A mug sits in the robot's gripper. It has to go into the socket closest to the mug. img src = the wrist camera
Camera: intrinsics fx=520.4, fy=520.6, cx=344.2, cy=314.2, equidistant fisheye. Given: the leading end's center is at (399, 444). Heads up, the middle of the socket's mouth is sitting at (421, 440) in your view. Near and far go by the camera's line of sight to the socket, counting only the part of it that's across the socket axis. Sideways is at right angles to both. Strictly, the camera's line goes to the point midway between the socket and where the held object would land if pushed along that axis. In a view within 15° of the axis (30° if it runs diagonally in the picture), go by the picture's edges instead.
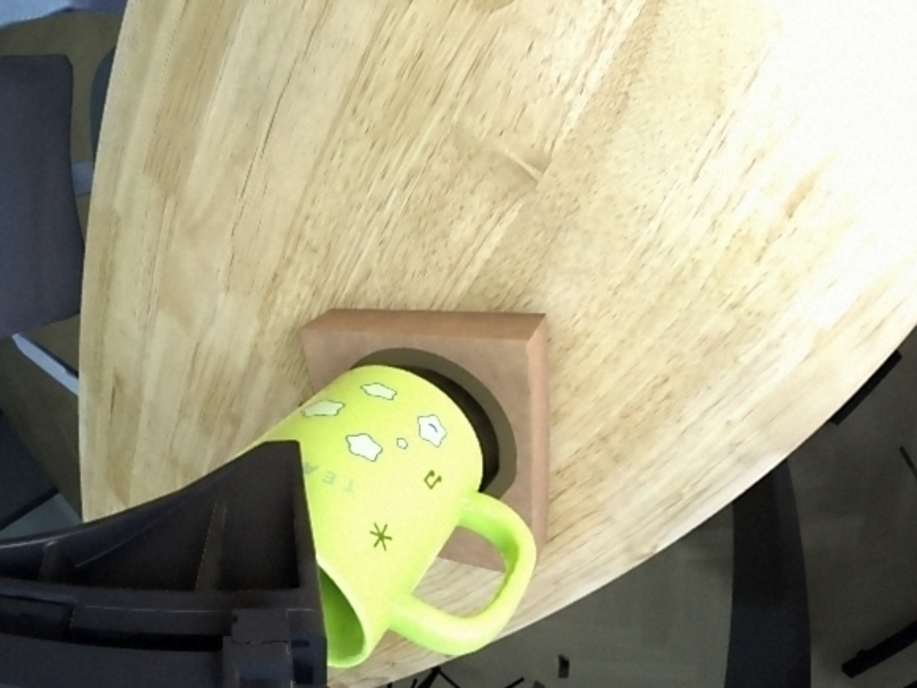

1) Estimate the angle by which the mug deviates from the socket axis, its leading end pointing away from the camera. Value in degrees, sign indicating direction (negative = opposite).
-1
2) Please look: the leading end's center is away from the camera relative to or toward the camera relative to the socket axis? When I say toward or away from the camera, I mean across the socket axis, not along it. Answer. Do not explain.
Toward
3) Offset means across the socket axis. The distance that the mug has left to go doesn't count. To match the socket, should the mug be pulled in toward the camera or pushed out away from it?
Pushed out
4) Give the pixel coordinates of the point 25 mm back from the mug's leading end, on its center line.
(371, 476)
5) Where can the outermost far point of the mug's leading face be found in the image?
(363, 486)
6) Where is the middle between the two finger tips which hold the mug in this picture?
(281, 459)
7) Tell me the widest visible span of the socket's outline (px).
164
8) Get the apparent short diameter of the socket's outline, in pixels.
121
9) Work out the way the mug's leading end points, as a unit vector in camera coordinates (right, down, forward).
[0.55, -0.36, 0.75]
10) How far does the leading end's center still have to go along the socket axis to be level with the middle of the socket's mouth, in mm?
33.9 mm
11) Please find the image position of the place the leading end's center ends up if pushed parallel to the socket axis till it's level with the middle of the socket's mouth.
(430, 408)
